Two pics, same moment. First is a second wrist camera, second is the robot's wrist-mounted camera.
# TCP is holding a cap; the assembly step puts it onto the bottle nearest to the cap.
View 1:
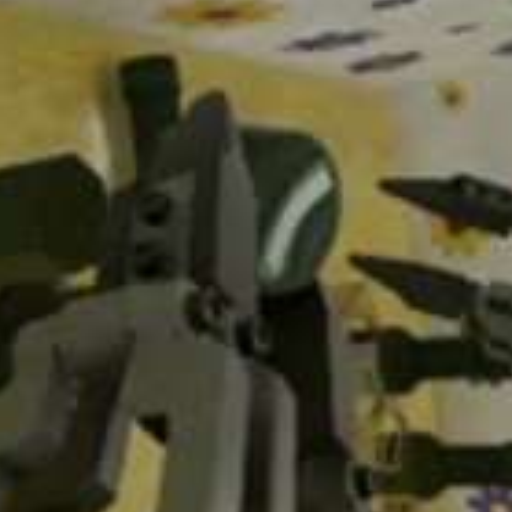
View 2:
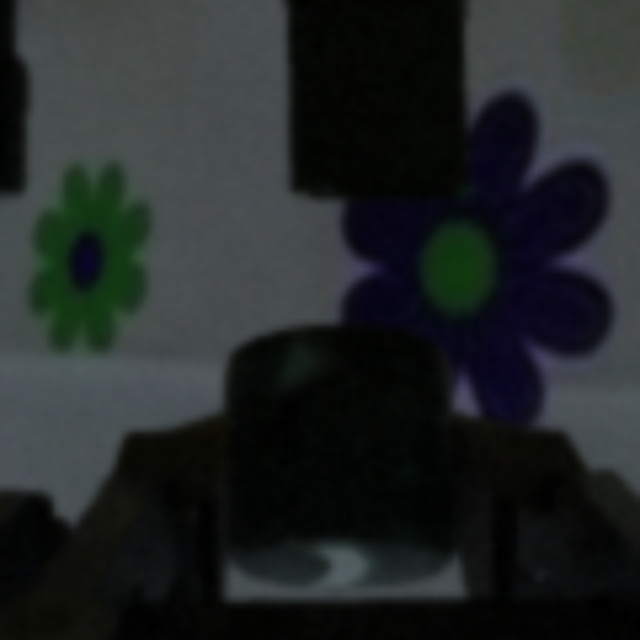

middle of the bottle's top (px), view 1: (73, 212)
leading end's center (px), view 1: (187, 194)
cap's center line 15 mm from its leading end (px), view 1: (241, 203)
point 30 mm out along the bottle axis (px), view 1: (195, 191)
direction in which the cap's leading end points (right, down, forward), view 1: [-0.75, -0.13, 0.65]
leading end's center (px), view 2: (336, 356)
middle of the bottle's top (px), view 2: (382, 193)
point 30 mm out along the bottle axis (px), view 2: (387, 414)
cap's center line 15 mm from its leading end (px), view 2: (339, 462)
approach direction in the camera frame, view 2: [-0.01, -0.98, 0.21]
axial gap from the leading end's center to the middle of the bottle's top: 22.3 mm
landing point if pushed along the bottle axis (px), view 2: (333, 198)
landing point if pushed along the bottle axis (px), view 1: (101, 209)

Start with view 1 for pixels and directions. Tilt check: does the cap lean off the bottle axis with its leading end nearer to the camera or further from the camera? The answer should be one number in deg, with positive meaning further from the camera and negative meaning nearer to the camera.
15

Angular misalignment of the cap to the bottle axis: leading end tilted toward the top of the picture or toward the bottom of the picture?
up

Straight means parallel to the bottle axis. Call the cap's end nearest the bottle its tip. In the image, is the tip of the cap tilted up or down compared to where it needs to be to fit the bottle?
up

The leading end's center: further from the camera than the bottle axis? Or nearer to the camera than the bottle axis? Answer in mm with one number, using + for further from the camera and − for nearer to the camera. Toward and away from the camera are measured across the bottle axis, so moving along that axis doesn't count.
9.2

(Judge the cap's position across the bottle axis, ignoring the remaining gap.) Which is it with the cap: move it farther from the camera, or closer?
Move it closer to the camera, 9.2 mm.
